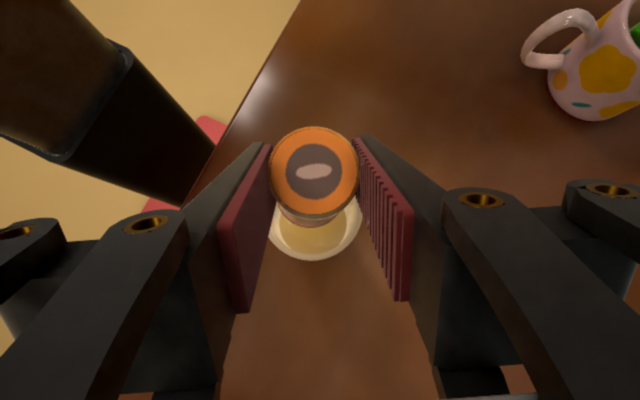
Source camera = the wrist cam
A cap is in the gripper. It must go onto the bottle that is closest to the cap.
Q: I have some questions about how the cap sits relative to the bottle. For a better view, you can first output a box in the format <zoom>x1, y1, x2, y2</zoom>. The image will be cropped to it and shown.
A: <zoom>250, 80, 400, 230</zoom>
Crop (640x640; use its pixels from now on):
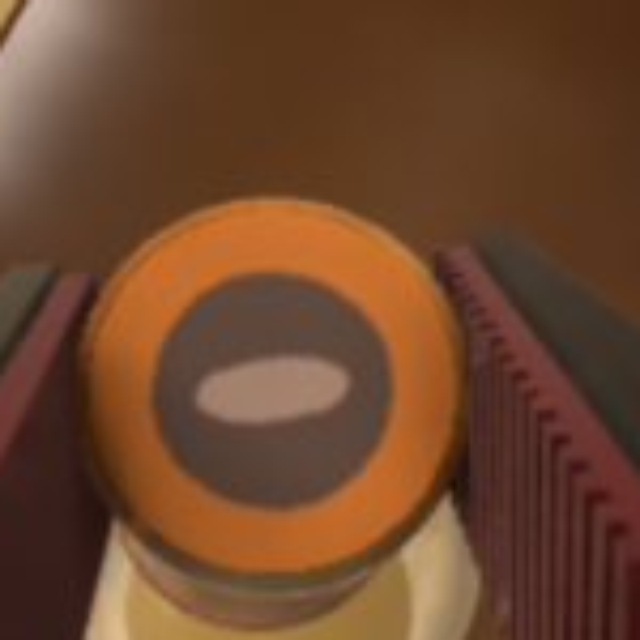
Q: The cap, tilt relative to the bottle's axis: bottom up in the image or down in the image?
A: up
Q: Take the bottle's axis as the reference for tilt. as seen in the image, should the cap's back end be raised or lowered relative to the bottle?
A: it should be raised.
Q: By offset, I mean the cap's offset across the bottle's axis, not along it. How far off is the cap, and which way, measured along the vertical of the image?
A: 1.8 mm toward the bottom
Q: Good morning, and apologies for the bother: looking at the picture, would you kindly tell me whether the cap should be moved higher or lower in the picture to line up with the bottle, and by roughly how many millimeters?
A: Higher, by 1.8 mm
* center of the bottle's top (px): (257,474)
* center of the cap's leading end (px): (275,416)
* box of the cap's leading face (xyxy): [94, 239, 457, 598]
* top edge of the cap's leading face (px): (276,238)
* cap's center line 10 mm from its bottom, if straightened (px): (275,386)
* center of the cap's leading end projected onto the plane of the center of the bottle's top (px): (276,490)
